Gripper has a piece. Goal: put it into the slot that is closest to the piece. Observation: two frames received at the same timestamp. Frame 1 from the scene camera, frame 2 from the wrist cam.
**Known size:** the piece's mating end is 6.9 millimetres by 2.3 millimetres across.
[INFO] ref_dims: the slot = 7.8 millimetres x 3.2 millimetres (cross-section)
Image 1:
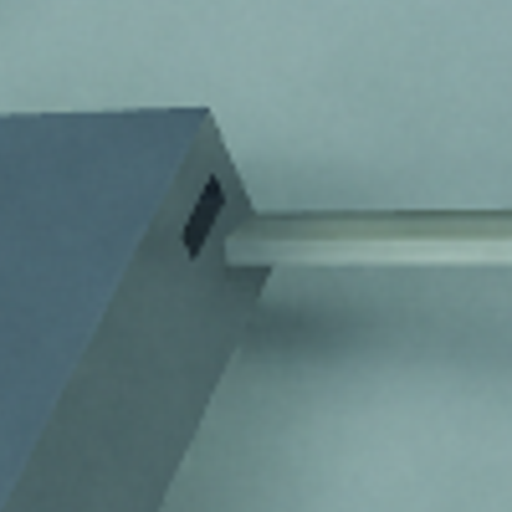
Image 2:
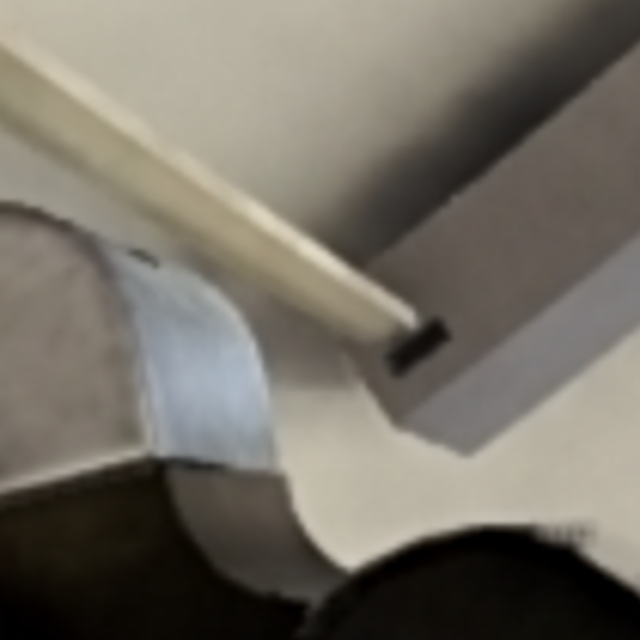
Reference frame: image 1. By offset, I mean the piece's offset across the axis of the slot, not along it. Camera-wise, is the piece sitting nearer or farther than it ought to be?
farther
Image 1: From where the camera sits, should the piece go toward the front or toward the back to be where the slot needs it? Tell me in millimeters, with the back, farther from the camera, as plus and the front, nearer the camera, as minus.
-3.4 mm
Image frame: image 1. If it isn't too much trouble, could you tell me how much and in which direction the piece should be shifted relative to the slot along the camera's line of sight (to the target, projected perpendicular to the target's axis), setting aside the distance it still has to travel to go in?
3.4 mm toward the camera
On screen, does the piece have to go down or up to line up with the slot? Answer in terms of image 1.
Up
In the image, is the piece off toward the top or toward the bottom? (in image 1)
Bottom
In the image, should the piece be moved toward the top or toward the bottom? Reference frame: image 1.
Top
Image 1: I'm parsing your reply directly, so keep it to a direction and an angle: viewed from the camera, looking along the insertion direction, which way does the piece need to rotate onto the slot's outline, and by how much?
counterclockwise 21°
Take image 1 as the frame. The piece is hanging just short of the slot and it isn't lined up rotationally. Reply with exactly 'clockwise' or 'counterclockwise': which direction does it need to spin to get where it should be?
counterclockwise
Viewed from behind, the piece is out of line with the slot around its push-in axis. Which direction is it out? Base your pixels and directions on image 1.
Clockwise
